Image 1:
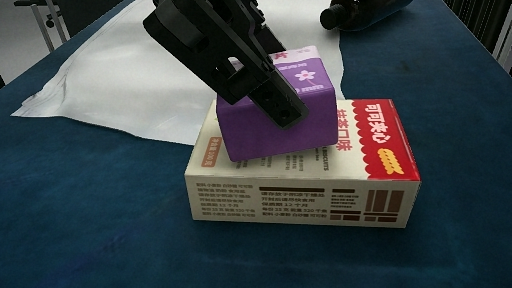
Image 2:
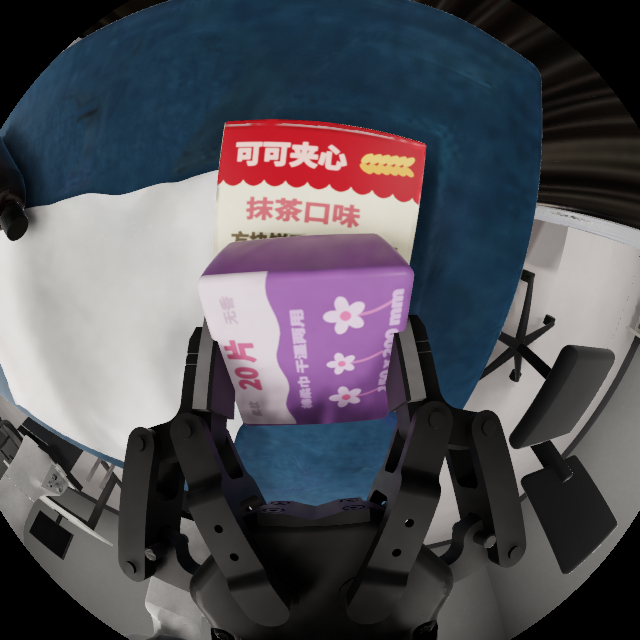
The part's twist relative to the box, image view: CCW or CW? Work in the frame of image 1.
CCW
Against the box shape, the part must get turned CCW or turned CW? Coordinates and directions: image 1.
CW
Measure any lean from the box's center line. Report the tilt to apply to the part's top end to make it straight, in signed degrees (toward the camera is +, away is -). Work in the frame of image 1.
-2°
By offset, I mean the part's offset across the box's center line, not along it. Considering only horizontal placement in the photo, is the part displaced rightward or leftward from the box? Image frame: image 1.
It's displaced leftward.
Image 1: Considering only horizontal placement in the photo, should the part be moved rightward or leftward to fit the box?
It should be moved rightward.
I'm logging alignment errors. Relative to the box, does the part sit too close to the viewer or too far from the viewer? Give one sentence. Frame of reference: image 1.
It sits too far from the viewer.
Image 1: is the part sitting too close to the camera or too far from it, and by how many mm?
too far from the camera, 1.0 mm
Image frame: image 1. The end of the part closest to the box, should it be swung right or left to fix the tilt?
It should be swung left.
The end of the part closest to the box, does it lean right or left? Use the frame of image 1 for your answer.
It leans right.
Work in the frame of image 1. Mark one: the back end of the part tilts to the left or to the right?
left
